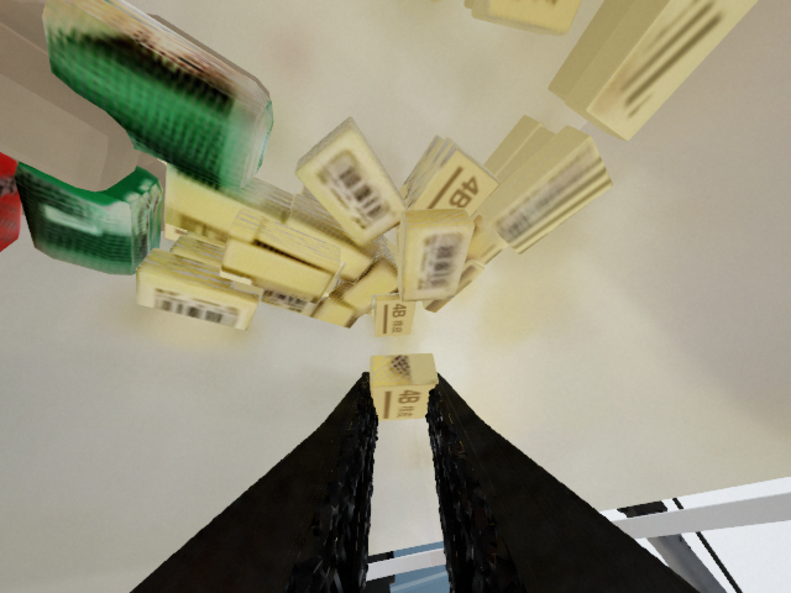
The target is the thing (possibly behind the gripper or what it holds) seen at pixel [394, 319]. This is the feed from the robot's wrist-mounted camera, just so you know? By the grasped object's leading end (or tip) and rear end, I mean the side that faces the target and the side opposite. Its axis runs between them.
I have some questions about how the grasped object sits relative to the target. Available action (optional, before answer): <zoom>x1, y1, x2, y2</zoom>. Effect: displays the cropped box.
<zoom>300, 260, 490, 450</zoom>
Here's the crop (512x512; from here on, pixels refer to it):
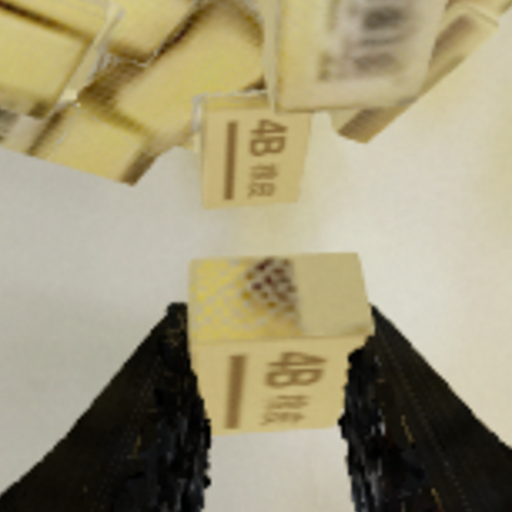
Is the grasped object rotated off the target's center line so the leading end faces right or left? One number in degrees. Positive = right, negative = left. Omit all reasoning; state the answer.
3
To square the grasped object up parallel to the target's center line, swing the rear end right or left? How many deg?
right, 3 degrees
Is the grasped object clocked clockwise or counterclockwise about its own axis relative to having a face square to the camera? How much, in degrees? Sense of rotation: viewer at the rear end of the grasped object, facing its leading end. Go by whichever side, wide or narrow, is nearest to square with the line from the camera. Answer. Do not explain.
clockwise, 6 degrees
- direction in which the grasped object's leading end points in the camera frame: [-0.08, -0.73, 0.68]
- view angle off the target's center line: 52 degrees
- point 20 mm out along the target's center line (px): [272, 263]
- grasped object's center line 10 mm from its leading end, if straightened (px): [277, 383]
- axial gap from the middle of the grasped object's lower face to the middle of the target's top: 29.6 mm
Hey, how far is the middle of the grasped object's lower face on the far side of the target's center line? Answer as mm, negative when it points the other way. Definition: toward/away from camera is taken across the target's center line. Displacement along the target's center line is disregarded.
-4.1
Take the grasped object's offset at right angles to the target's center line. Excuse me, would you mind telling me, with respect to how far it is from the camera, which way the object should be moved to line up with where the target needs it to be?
Farther from the camera
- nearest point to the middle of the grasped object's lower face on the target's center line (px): [283, 322]
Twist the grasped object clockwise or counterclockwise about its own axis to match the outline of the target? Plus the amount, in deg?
0 degrees
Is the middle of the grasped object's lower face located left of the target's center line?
yes
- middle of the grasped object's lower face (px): [266, 311]
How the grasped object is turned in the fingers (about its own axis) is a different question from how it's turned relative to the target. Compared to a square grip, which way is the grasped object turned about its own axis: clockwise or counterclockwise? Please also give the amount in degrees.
clockwise, 5 degrees
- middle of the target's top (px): [255, 161]
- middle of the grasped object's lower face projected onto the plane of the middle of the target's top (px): [240, 148]
